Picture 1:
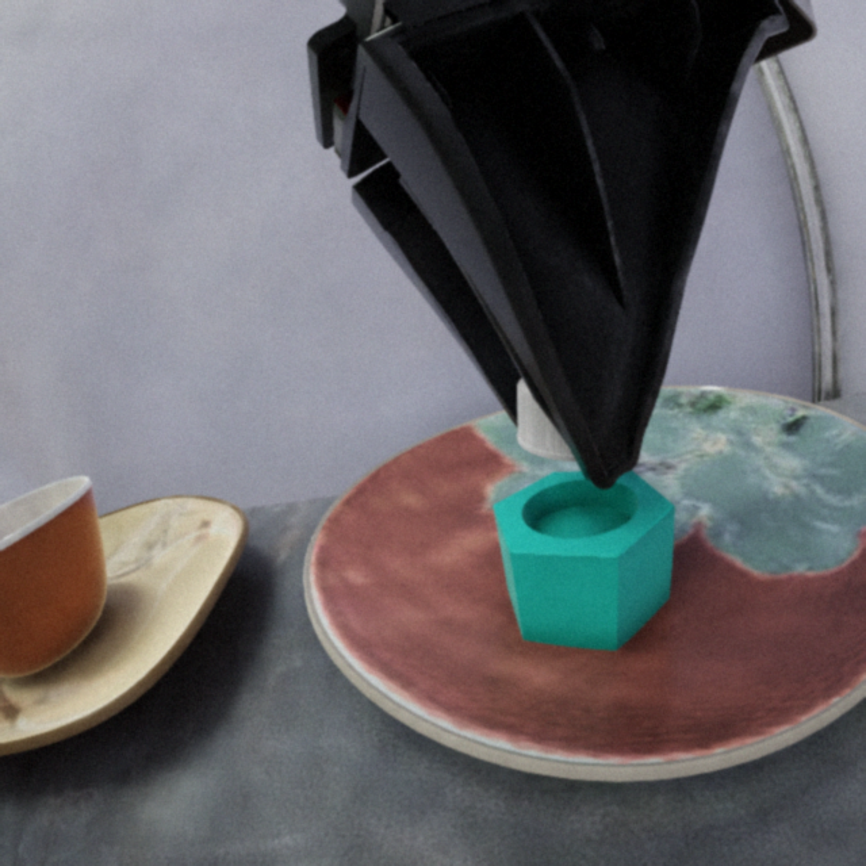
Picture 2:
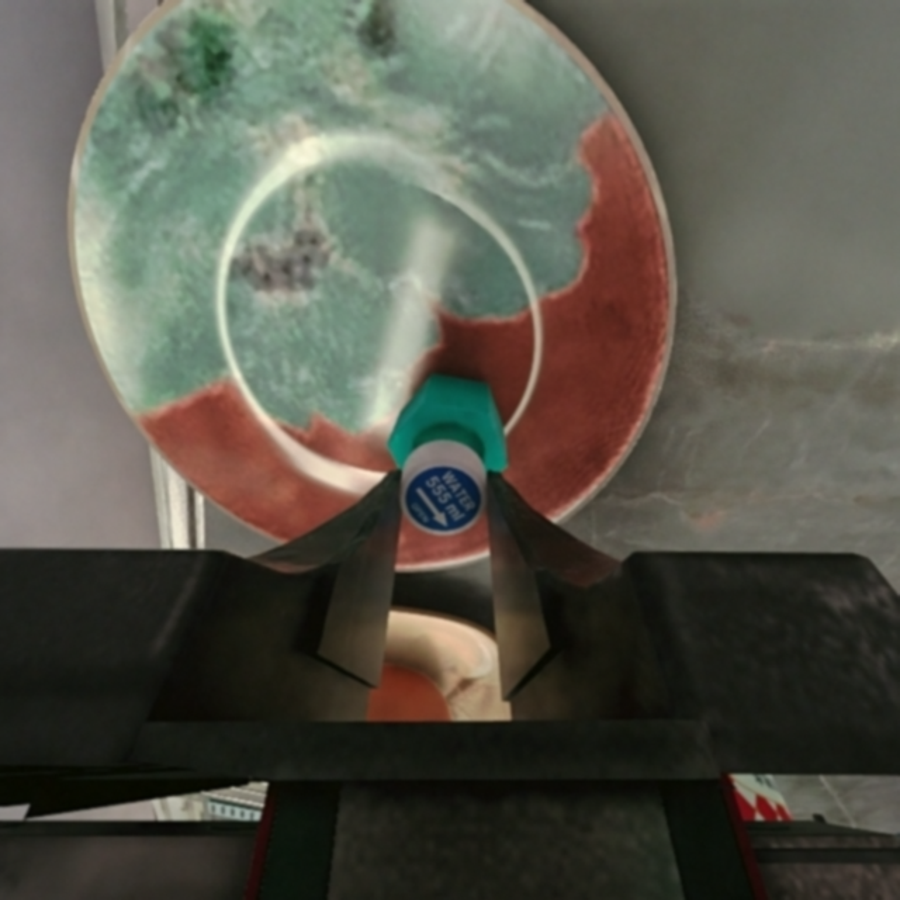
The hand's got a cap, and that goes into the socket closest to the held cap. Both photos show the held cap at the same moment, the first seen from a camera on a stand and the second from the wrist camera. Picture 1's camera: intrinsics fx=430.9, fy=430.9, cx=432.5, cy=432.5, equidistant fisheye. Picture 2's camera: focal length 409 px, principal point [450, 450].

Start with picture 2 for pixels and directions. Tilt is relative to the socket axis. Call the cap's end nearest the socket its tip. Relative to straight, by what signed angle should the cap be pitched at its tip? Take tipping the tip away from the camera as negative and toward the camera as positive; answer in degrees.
+7°

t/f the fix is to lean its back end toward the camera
false

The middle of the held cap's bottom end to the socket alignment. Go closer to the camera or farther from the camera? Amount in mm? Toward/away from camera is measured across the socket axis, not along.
Farther, 1.5 mm

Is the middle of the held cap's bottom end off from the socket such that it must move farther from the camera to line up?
Yes

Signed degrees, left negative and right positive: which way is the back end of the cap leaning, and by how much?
+3°

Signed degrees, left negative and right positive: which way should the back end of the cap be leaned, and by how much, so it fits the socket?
-3°
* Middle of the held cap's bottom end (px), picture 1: [578, 437]
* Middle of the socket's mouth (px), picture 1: [579, 505]
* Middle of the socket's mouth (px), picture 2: [447, 455]
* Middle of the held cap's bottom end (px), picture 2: [443, 478]
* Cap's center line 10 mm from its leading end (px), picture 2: [443, 492]
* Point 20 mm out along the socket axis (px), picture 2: [443, 484]
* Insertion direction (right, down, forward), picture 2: [0.07, -0.51, 0.86]
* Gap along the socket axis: 18.4 mm
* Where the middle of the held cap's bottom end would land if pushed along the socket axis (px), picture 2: [447, 452]
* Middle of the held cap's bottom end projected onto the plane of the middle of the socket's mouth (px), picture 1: [585, 503]
